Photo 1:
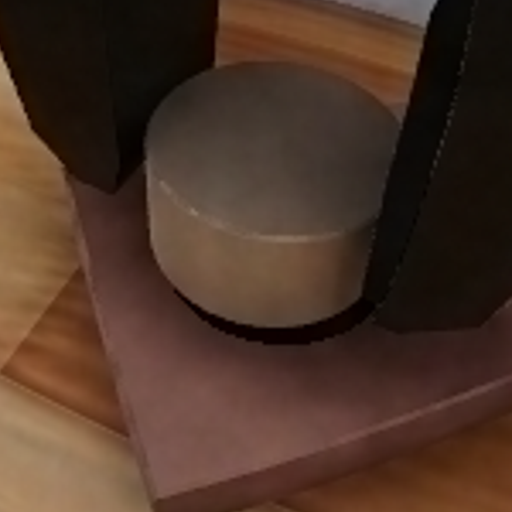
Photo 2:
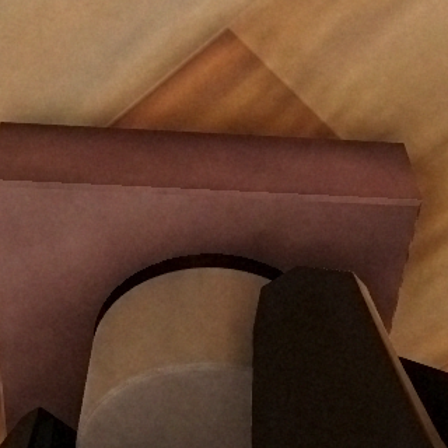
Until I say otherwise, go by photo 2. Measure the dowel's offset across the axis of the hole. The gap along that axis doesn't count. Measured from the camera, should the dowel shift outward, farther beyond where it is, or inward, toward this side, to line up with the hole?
Outward
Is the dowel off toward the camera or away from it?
toward
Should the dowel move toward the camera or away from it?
away
